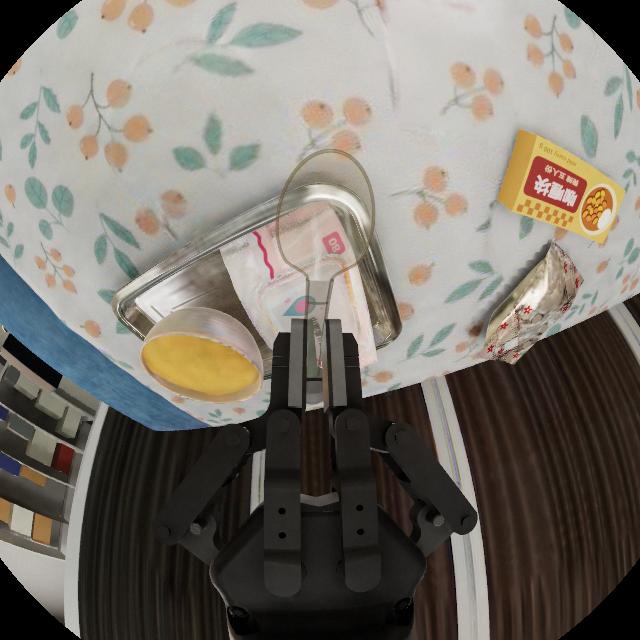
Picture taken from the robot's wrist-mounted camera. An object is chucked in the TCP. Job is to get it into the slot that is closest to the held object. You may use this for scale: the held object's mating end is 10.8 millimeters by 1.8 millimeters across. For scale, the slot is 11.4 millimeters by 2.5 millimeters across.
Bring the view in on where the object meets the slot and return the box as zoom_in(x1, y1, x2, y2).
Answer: zoom_in(270, 320, 370, 420)
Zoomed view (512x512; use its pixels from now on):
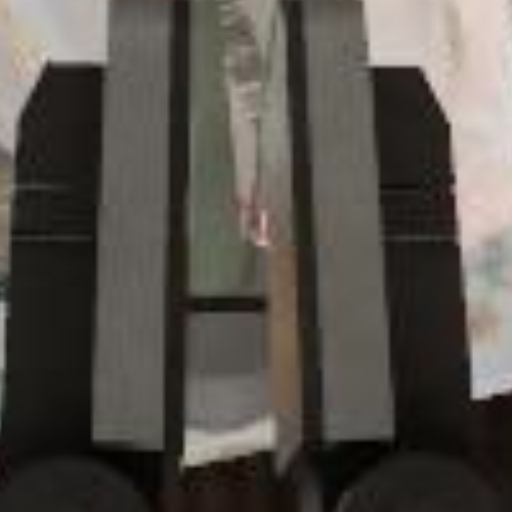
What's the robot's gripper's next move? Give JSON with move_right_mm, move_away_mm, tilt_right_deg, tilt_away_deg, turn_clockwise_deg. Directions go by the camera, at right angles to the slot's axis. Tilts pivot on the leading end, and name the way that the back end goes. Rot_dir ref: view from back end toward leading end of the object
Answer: {"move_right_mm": 2.1, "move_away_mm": -0.3, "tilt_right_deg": 0, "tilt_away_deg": 7, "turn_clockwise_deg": -1}
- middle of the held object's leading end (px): (204, 293)
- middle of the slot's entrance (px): (221, 304)
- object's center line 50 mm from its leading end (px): (226, 68)
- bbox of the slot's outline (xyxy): [173, 294, 269, 313]
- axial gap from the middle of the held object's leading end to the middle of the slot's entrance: 2 mm
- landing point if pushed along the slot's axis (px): (204, 300)
